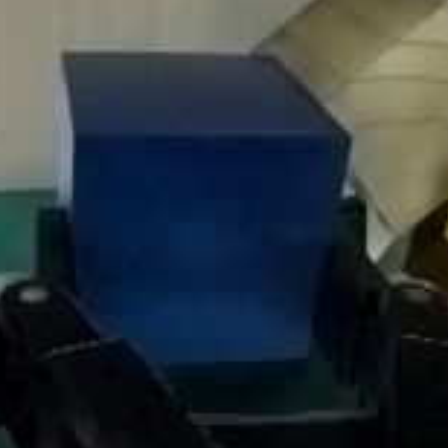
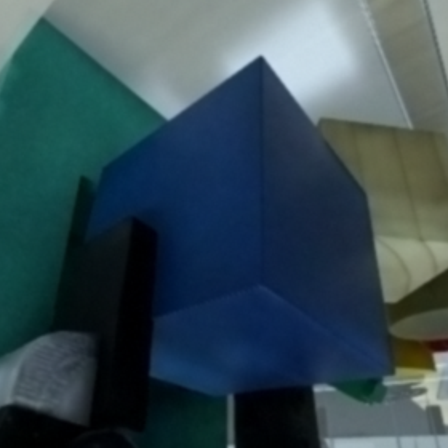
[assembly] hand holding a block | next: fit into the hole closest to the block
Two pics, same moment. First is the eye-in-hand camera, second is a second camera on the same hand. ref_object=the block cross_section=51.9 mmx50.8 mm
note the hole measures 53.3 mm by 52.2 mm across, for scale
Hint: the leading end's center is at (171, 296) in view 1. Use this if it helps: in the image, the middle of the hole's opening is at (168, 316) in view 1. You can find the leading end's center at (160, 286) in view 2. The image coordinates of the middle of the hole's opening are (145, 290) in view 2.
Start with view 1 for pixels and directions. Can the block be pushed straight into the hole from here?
No. Turn the block 4° counterclockwise, as seen from its rear end. Then push it straight in.
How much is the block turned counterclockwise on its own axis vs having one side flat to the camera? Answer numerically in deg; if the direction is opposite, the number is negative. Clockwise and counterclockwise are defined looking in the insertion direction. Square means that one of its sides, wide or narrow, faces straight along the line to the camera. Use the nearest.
13
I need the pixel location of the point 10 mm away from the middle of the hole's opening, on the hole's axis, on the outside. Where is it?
(172, 282)
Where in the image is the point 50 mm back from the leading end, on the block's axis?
(191, 96)
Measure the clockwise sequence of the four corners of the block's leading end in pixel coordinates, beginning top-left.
(57, 242), (250, 240), (306, 358), (66, 367)
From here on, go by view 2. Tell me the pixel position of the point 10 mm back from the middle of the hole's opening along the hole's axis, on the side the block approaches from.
(169, 281)
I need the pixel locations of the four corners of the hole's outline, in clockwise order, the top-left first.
(80, 174), (207, 248), (203, 394), (43, 362)
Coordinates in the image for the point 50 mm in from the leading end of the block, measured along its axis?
(323, 226)
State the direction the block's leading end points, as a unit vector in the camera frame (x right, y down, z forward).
[-0.76, 0.27, 0.60]
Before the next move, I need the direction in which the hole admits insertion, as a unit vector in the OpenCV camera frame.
[-0.75, 0.28, 0.59]
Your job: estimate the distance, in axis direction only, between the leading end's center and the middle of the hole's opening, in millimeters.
6 mm
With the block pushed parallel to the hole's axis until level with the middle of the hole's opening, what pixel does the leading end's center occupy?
(145, 292)
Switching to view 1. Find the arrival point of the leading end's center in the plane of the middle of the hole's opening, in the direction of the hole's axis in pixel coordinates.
(168, 317)
